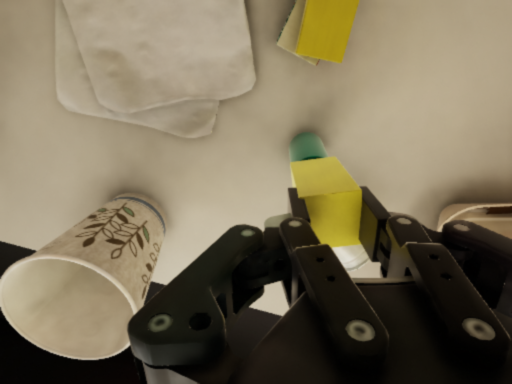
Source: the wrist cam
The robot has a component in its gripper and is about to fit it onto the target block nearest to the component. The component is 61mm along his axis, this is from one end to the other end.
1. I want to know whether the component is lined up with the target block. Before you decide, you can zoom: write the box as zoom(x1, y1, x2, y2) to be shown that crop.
zoom(270, 140, 390, 260)
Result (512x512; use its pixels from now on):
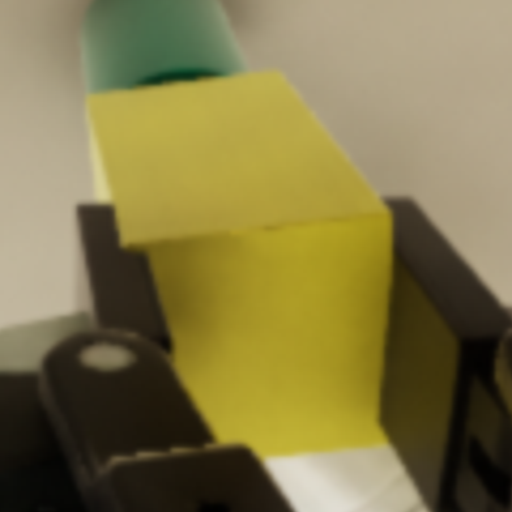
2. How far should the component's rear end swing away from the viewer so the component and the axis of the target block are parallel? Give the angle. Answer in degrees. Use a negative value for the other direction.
+4
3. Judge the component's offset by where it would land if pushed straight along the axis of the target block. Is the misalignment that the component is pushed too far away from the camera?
Yes
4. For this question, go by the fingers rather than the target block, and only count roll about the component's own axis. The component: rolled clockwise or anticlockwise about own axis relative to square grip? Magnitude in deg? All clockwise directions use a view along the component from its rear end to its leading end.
anticlockwise, 7°
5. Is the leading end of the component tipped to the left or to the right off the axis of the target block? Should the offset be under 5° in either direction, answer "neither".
neither
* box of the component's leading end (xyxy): [84, 68, 290, 270]
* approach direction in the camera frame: [0.05, -0.43, 0.90]
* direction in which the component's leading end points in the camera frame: [0.03, -0.36, 0.93]
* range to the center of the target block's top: 21.6 cm
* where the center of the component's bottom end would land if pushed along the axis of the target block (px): [187, 165]
